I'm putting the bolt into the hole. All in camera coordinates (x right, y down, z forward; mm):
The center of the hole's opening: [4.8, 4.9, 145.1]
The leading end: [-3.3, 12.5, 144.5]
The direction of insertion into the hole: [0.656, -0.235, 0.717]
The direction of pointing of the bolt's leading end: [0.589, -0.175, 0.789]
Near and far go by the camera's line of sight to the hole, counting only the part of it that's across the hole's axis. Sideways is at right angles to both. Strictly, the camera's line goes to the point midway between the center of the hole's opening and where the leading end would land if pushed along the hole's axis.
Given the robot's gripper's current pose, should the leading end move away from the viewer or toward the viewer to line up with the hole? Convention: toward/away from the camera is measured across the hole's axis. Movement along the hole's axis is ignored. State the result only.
toward
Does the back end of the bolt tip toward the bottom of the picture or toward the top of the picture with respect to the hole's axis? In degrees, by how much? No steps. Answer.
up, 1°
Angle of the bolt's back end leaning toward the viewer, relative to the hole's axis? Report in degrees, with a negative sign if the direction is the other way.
6
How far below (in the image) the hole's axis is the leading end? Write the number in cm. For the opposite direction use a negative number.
0.38
